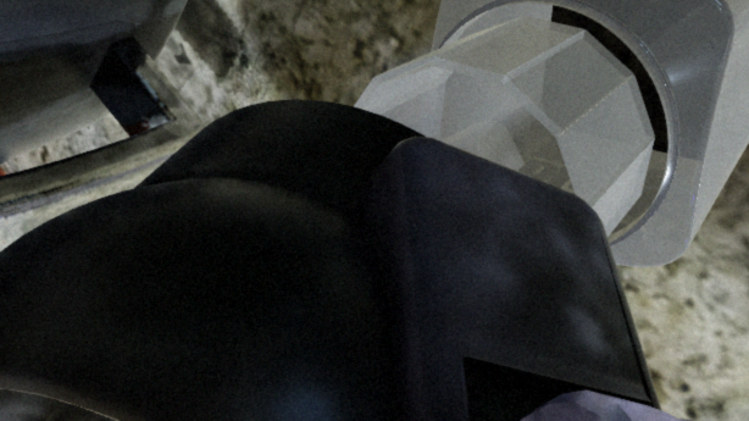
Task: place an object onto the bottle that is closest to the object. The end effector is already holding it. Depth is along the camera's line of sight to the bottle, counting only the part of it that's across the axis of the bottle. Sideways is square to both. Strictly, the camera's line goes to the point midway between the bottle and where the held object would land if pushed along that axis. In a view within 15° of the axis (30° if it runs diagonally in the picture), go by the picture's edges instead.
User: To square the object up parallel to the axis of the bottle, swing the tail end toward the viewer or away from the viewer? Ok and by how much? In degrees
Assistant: 1° away

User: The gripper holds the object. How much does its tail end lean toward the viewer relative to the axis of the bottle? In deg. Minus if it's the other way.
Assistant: 1

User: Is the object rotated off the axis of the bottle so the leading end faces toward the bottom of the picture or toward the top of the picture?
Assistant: up

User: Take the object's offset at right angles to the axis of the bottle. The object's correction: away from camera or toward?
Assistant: Away from the camera.

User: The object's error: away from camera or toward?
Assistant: Toward the camera.

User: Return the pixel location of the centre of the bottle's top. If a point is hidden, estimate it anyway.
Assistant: (451, 197)

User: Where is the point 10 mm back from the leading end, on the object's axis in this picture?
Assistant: (307, 344)

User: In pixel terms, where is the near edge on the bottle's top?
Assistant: (552, 119)

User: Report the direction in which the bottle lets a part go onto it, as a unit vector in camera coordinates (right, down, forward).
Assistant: [0.51, -0.32, 0.80]

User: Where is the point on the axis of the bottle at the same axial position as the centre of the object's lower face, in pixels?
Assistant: (330, 289)

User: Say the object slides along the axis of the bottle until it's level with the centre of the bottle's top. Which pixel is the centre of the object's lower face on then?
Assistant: (465, 192)

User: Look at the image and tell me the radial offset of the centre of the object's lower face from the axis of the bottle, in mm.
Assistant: 2.5
